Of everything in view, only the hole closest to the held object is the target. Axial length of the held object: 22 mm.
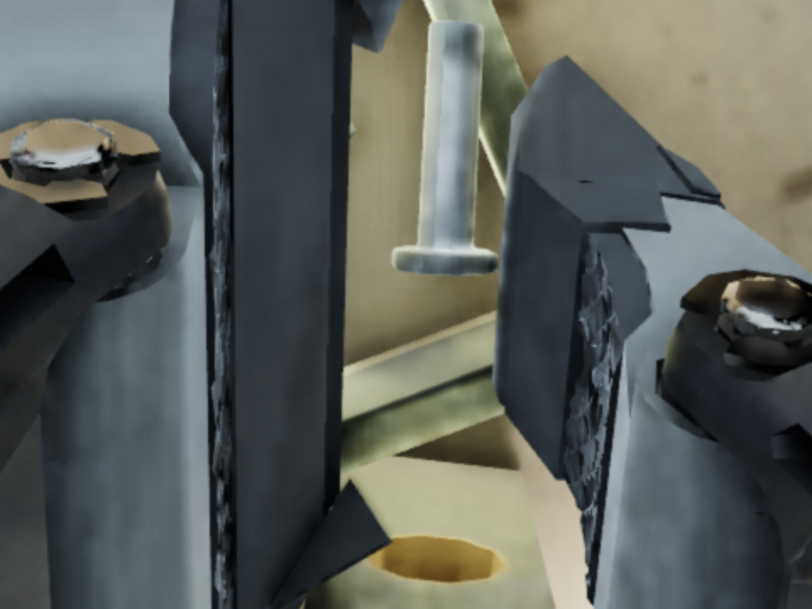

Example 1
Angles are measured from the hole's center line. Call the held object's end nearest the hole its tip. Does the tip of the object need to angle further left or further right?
Further left
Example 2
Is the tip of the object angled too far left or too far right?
Too far right
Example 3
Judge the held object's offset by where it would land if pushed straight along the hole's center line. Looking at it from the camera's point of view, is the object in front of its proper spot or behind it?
front
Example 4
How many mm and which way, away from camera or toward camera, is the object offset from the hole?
0.7 mm toward the camera.
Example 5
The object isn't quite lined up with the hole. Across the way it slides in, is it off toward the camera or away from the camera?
toward
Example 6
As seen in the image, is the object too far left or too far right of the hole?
Too far left
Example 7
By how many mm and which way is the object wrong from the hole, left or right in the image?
2.0 mm left
